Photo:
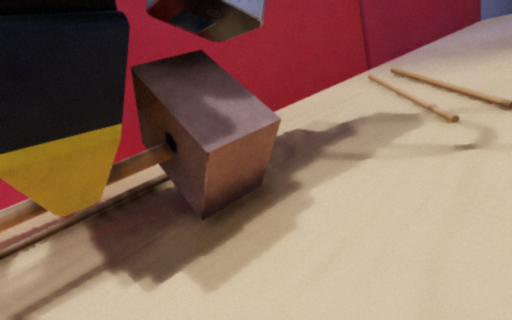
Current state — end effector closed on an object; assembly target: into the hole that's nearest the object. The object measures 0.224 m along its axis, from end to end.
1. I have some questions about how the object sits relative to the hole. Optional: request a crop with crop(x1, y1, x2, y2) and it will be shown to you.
crop(100, 100, 200, 200)
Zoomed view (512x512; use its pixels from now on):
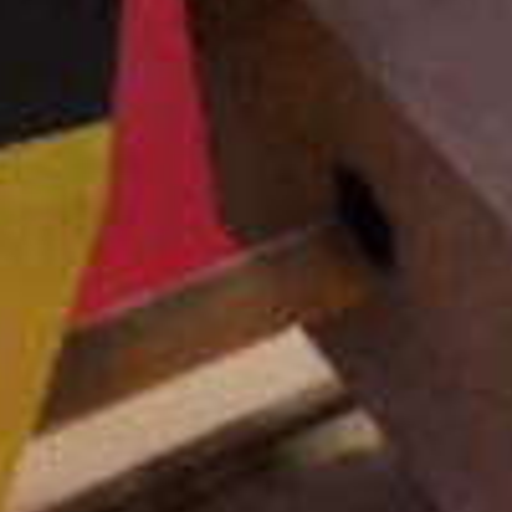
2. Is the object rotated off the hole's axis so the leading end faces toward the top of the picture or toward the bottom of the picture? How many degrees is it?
up, 0.2°
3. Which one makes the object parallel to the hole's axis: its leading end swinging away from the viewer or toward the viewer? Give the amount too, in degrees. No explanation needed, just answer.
toward, 0.8°
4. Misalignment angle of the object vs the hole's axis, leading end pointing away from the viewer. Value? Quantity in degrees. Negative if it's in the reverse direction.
0.8
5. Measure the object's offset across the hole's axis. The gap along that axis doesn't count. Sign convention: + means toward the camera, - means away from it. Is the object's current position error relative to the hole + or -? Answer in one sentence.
The error is -.
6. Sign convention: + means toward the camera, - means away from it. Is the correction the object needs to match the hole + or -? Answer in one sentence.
The correction is +.
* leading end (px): (350, 256)
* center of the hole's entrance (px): (364, 218)
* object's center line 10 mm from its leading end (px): (245, 300)
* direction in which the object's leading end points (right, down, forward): [0.74, -0.40, 0.54]
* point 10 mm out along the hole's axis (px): (258, 261)
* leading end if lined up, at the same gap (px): (346, 226)
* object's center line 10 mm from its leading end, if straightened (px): (244, 300)
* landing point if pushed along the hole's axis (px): (367, 248)
